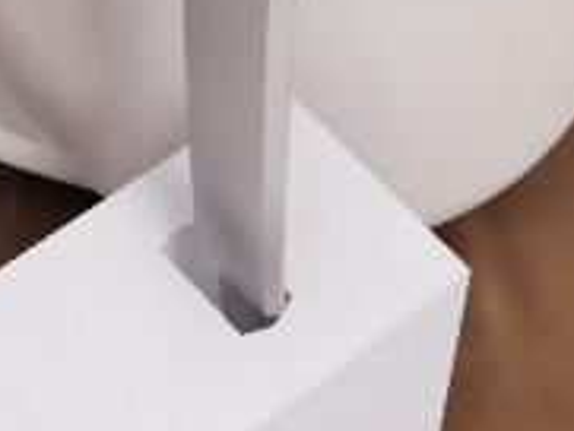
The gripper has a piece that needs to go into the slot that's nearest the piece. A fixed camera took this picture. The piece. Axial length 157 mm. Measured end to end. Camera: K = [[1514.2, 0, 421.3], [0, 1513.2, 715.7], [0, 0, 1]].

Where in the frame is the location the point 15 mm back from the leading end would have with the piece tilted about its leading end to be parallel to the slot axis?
(237, 163)
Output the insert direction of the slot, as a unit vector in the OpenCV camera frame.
[-0.08, 0.32, 0.94]
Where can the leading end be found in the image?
(242, 280)
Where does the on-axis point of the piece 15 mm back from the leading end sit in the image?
(245, 155)
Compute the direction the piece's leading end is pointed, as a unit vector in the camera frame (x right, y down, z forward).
[-0.12, 0.36, 0.92]
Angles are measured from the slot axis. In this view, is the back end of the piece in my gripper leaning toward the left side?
No
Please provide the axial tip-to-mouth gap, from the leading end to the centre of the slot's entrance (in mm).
2.7
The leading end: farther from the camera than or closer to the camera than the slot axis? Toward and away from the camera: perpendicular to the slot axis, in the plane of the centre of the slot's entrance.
Closer
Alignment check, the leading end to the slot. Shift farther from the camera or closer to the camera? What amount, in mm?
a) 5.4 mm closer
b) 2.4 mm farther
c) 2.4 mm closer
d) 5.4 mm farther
b
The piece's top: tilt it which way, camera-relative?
Toward the camera.
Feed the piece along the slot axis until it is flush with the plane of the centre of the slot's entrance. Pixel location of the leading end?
(243, 298)
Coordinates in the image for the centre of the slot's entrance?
(227, 274)
